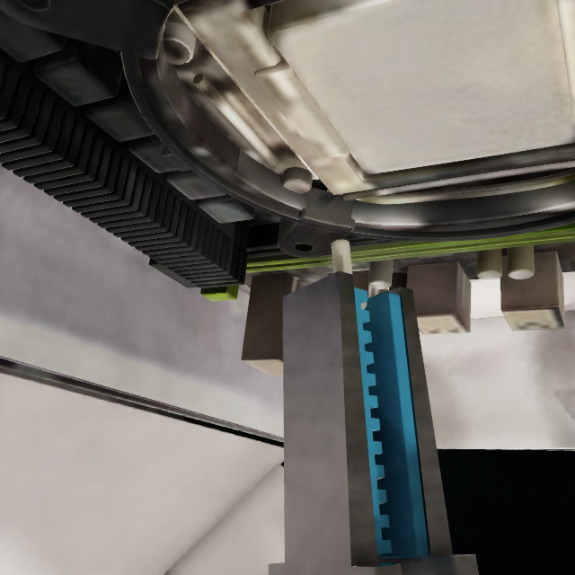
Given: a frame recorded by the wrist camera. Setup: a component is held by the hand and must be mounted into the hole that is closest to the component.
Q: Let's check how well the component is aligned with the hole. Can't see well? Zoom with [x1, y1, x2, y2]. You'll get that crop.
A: [280, 140, 450, 310]
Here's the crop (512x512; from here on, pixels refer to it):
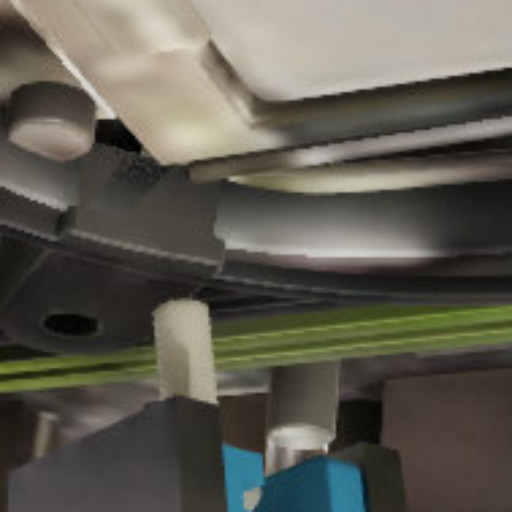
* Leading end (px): [180, 306]
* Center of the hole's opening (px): [71, 326]
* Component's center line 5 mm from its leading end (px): [186, 373]
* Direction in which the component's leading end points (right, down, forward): [-0.06, -0.94, 0.35]
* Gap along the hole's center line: 1.9 mm
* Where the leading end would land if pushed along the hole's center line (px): [182, 281]

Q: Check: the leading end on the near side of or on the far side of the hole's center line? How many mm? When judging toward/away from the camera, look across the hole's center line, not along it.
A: 9.4 mm to the near side

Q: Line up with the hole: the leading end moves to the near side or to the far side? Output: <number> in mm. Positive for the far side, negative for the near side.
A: +9.4

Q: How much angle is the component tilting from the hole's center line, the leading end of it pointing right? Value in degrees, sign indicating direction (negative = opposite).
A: -9

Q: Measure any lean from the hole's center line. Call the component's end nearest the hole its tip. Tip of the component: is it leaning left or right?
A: Left.
